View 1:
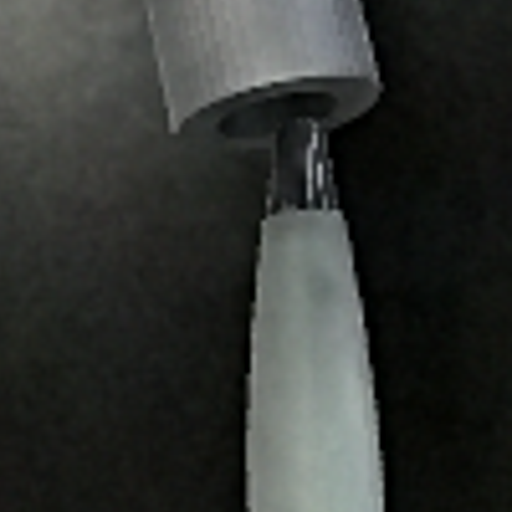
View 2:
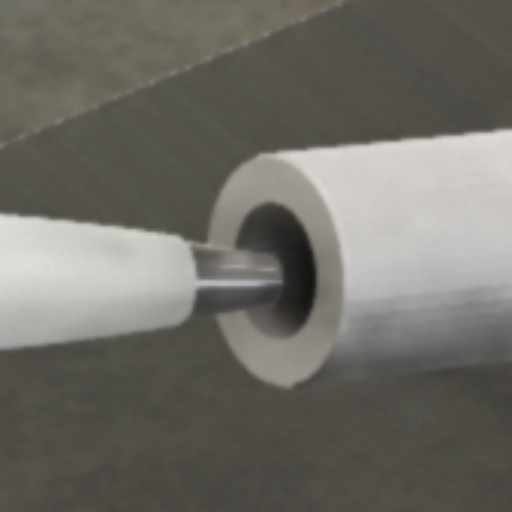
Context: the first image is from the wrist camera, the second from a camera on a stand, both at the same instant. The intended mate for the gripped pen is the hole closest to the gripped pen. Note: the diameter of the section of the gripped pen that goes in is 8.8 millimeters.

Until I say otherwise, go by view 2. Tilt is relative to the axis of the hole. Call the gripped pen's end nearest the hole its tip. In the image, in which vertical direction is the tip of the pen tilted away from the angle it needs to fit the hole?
Down
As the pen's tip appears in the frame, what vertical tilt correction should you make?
Tip tilted up
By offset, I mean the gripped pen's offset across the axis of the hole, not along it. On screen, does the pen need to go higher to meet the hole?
Yes
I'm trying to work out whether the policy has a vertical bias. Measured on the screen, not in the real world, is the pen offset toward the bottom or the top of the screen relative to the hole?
Bottom
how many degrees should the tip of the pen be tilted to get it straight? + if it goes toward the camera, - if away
-9°
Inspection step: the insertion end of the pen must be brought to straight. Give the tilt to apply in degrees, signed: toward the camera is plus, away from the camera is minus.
-9°
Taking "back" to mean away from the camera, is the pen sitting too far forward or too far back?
too far forward
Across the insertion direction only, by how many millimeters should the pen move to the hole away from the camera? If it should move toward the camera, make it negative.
+1.4 mm
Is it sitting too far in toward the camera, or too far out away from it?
Too far in toward the camera
